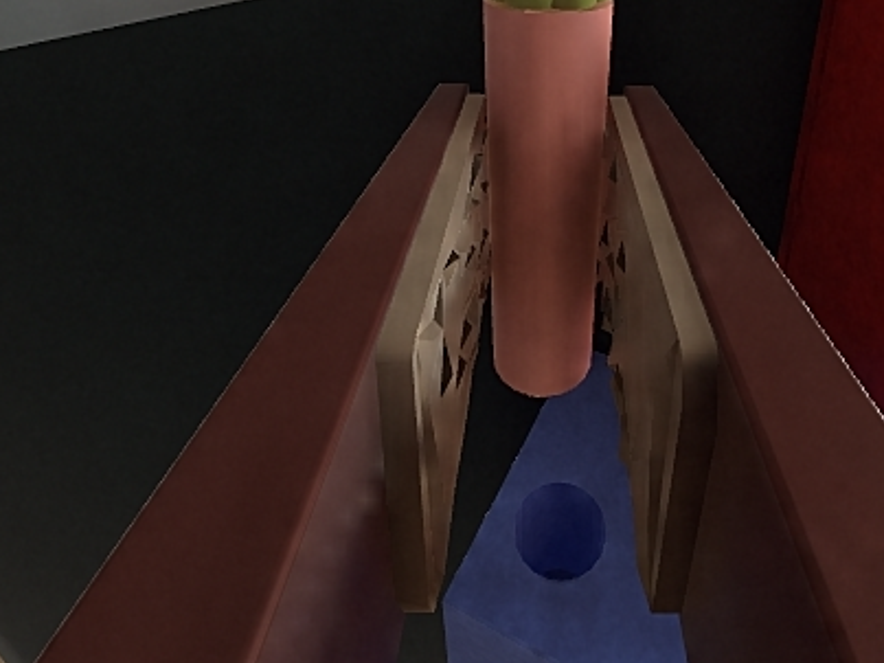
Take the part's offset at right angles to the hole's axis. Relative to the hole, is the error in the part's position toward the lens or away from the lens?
Toward the lens
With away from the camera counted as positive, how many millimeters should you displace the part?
1 mm
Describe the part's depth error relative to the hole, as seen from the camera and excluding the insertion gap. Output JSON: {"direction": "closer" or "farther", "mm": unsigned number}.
{"direction": "closer", "mm": 1}
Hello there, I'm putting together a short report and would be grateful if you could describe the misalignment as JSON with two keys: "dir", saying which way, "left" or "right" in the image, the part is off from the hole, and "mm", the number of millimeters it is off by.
{"dir": "left", "mm": 3}
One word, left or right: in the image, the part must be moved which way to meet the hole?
right
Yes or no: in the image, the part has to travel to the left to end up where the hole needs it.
No
